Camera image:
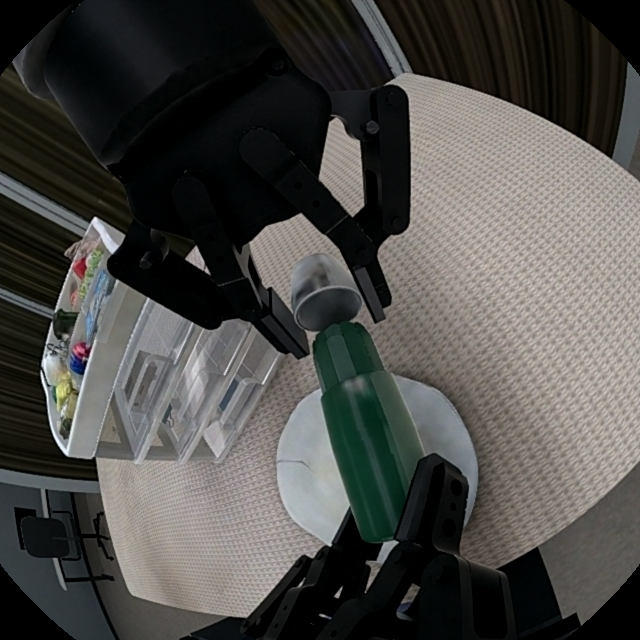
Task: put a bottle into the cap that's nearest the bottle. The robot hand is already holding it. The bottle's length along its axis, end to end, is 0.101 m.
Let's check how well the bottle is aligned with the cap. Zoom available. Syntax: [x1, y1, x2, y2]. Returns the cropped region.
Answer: [160, 200, 550, 590]
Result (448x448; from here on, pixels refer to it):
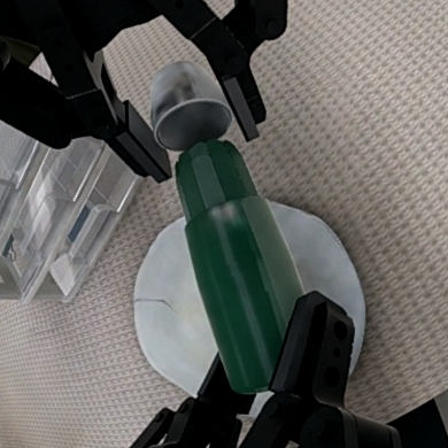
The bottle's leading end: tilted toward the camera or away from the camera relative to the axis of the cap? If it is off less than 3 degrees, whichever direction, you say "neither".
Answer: neither
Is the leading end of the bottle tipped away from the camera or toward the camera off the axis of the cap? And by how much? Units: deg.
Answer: toward, 1 degree
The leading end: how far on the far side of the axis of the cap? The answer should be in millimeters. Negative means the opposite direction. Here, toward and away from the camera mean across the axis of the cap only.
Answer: 8
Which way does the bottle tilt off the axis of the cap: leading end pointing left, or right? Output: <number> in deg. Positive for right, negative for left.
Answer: 0
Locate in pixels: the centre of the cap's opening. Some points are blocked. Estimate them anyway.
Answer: [194, 128]
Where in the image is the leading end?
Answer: [205, 158]
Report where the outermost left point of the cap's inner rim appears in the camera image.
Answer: [160, 140]
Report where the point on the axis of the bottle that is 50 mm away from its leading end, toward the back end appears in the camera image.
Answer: [240, 259]
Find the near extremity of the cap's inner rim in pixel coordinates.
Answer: [186, 104]
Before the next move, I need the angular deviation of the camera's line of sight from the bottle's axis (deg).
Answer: 59 degrees
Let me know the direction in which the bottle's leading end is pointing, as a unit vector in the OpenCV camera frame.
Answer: [-0.25, -0.77, 0.58]
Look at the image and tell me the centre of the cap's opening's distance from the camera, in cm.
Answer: 15.0 cm
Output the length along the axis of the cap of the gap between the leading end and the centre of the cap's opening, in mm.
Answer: 13 mm
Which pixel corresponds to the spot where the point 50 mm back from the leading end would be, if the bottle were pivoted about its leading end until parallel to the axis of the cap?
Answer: [239, 259]
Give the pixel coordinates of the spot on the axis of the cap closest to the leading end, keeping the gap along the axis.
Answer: [202, 150]
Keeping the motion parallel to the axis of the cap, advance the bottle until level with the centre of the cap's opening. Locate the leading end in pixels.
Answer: [198, 136]
